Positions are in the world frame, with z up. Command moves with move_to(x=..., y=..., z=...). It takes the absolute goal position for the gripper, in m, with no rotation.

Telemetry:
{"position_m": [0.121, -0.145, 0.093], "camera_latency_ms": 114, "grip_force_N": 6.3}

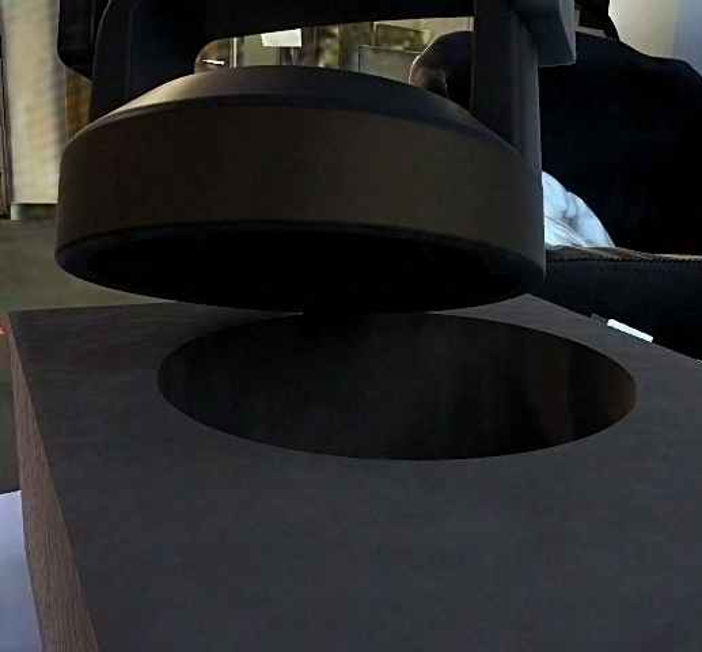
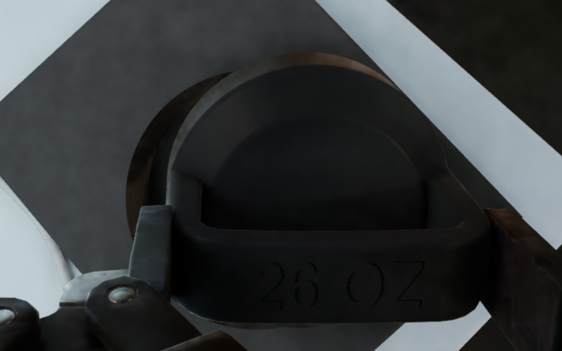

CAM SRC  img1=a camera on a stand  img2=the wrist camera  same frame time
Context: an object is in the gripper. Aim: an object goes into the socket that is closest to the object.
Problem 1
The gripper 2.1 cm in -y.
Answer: move_to(x=0.121, y=-0.166, z=0.093)
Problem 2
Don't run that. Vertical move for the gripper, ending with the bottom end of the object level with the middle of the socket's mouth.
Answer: move_to(x=0.121, y=-0.145, z=0.079)
